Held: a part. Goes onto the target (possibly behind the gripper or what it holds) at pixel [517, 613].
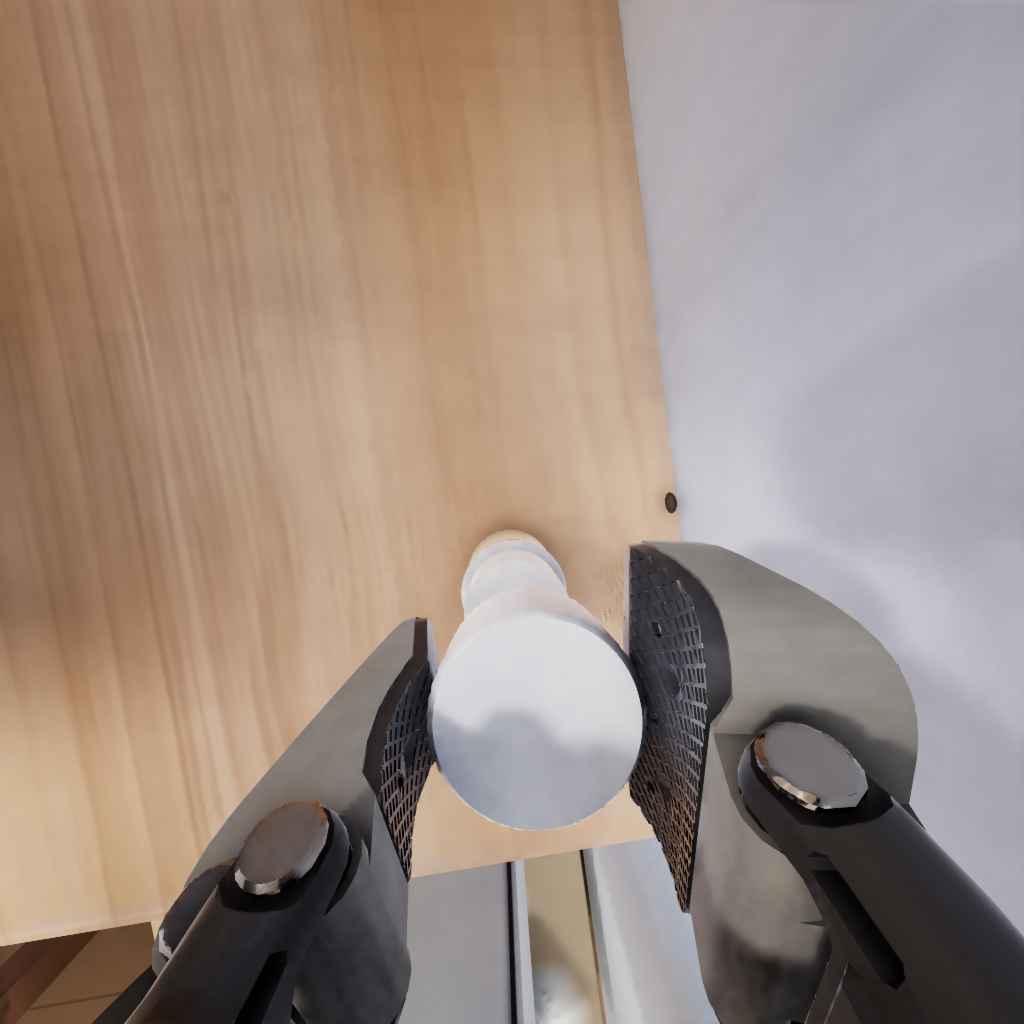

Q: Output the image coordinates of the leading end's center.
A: (529, 670)
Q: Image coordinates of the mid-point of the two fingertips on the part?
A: (527, 621)
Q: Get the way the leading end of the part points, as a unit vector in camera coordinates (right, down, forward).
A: [-0.01, 0.02, 1.00]
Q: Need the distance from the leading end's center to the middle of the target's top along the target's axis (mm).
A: 32.8 mm
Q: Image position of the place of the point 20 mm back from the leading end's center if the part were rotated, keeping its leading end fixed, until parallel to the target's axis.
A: (539, 720)
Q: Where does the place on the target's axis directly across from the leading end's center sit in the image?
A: (525, 657)
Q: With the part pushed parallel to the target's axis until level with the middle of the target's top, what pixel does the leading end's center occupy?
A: (521, 623)
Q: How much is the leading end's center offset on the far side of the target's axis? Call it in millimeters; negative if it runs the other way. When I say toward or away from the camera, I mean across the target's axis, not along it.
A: 2.9
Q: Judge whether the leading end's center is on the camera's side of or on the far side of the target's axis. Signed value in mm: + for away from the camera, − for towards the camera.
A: 2.9
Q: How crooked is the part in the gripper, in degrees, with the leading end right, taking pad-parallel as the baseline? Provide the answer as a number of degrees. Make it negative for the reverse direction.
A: -2.5
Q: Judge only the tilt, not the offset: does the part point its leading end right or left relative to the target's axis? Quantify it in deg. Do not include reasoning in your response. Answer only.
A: Right, 0.9 degrees
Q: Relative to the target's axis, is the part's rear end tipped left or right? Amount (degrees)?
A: Left, 0.9 degrees
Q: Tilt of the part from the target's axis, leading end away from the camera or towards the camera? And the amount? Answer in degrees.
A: Away, 4.4 degrees
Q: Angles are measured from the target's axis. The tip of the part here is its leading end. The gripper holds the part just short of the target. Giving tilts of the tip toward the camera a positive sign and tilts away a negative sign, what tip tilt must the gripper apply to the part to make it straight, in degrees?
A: +4.4°
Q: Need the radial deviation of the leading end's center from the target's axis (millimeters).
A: 2.9 mm
